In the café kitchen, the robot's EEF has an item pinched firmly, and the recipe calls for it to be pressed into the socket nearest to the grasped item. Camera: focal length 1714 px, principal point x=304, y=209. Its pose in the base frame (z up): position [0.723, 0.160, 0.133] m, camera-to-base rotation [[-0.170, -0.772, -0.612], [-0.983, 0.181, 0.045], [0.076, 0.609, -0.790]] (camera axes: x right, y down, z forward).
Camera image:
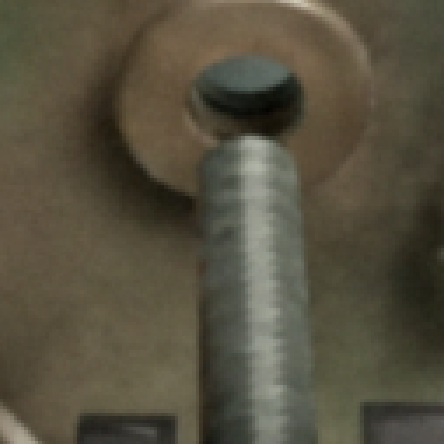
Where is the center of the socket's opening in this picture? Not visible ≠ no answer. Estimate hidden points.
x=245, y=105
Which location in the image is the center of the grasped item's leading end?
x=246, y=170
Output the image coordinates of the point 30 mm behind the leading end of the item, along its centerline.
x=258, y=429
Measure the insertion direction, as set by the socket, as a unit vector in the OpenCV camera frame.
[-0.08, -0.61, 0.79]
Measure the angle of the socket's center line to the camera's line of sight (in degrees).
34°
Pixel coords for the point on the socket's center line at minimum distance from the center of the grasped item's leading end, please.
x=249, y=153
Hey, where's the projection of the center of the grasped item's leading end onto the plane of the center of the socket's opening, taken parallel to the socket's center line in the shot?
x=242, y=122
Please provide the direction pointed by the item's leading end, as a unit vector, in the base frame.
[0.08, -0.04, -1.00]
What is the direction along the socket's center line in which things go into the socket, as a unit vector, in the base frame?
[0.00, 0.00, -1.00]
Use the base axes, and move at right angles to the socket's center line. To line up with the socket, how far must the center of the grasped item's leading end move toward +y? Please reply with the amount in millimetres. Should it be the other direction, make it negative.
-0.6
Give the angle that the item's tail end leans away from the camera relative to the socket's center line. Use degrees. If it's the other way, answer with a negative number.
5
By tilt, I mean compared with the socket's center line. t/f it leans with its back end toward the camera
false
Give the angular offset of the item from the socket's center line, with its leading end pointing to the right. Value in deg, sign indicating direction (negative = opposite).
1
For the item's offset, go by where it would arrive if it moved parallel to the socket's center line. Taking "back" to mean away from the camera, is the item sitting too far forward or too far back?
too far back
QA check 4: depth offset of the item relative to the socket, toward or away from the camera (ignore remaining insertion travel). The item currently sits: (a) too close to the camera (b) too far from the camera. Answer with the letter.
b
